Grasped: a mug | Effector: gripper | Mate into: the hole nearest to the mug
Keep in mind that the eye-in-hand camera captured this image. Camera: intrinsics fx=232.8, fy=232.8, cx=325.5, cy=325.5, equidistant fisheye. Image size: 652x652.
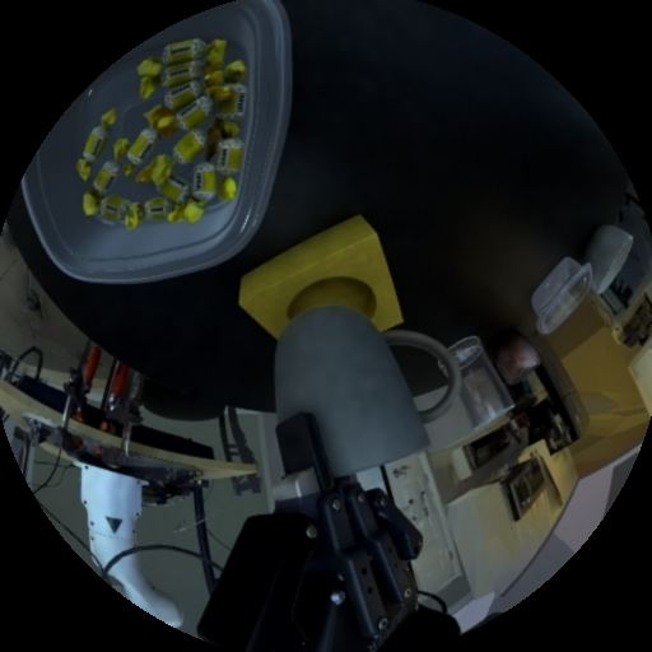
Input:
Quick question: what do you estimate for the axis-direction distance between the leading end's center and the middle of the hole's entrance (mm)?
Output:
19
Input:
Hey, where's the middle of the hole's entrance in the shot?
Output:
(333, 314)
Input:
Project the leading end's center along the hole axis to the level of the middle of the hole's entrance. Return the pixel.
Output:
(319, 315)
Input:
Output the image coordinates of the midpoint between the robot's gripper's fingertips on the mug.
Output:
(301, 421)
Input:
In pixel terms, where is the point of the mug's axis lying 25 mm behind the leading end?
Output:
(331, 359)
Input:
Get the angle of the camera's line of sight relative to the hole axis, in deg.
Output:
48
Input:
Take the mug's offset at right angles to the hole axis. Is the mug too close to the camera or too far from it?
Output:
Too close
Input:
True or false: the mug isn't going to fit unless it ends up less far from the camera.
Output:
False
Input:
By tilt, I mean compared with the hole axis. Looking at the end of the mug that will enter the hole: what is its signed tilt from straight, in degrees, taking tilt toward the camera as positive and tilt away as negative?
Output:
3°
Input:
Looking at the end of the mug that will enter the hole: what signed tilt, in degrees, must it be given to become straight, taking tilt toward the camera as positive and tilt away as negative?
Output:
-3°
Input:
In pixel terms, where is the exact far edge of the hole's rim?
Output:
(339, 341)
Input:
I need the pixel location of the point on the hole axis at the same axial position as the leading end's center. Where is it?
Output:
(338, 331)
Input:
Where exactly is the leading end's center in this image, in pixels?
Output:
(323, 332)
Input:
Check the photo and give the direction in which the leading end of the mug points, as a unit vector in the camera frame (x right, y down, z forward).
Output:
[-0.22, -0.77, 0.60]
